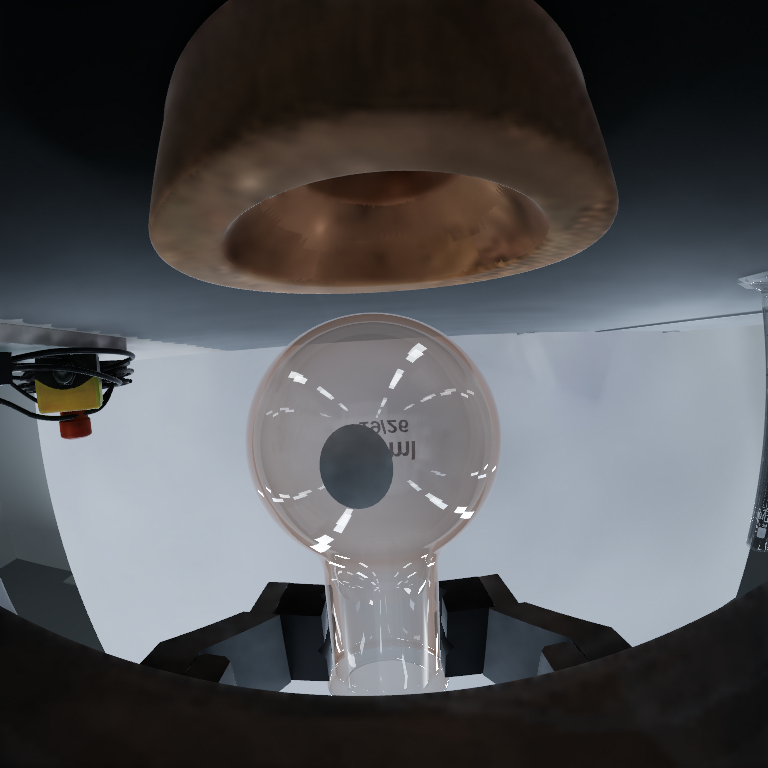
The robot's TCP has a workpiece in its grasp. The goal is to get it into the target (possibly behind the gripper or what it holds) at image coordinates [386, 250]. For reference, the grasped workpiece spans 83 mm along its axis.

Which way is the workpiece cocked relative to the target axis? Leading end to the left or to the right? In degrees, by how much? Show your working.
Leading end at [367, 318]
50 mm back along its center line: [380, 558]
If it were straight, that would be at [382, 543]
The difference has a component of 2.5 px to the left
At about 4.63 px/mm, that's 2.5 / 4.63 = 0.5 mm
Its back end leans asin(0.5 / 50) = 1° that way, so its leading end points to the right
Answer: Right, 1°
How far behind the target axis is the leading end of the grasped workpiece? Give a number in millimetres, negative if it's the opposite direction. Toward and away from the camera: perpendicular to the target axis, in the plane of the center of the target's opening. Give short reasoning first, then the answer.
Leading end at [367, 318], target at [386, 250]
Gap along the axis ≈ 10.2 mm
Pushed straight in, it lands at [364, 271]
Its miss has a component of 19.3 px away from the viewer
Scale that way ≈ 1.37 px/mm
Offset = 19.3 / 1.37 = 14.1 mm
Answer: 14.1
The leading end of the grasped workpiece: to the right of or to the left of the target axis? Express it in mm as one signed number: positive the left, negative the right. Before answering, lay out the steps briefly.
Leading end at [367, 318], target at [386, 250]
Gap along the axis ≈ 10.2 mm
Pushed straight in, it lands at [364, 271]
Its miss has a component of 23.1 px to the left
Scale that way ≈ 5.15 px/mm
Offset = 23.1 / 5.15 = 4.5 mm
Answer: 4.5
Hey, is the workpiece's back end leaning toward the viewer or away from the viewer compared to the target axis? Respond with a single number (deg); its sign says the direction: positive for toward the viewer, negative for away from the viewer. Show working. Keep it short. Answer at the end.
If it were straight, the workpiece would be seen about 83° from end-on
It's seen about 73° from end-on
Its back end leans 83 - 73 = 10° toward the viewer, so its leading end points away from the viewer
Answer: 10
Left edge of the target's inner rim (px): [232, 266]
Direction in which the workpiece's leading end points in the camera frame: [-0.06, -0.99, 0.13]
